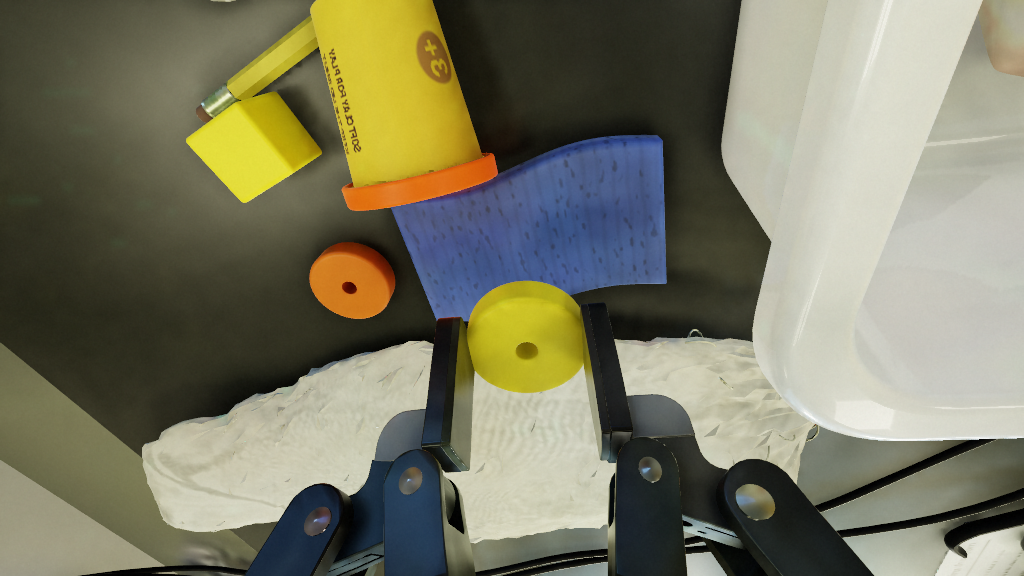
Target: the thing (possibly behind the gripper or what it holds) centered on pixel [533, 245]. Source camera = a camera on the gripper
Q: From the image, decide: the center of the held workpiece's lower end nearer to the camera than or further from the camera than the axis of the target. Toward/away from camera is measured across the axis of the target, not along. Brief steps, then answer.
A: Leading end at (526, 328), target at (533, 245)
Gap along the axis ≈ 51.1 mm
Pushed straight on, it lands at (527, 251)
Its miss has a component of 5.6 px further from the camera
Scale that way ≈ 2.15 px/mm
Offset = 5.6 / 2.15 = 2.6 mm
Answer: Further
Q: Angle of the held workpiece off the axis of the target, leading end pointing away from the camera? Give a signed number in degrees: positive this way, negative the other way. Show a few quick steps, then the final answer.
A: If it were straight, the held workpiece would be seen about 39° from end-on
It's seen about 38° from end-on
Its rear end leans 39 - 38 = 1° nearer to the camera, so its leading end points further from the camera
Answer: 1
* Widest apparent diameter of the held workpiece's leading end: 116 px
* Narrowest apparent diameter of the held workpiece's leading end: 92 px
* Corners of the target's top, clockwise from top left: (380, 203), (661, 128), (673, 283), (440, 330)
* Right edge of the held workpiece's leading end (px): (584, 327)
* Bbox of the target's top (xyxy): [380, 128, 673, 330]
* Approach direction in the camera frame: [0.03, -0.55, 0.84]
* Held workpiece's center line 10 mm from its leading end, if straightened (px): (526, 349)
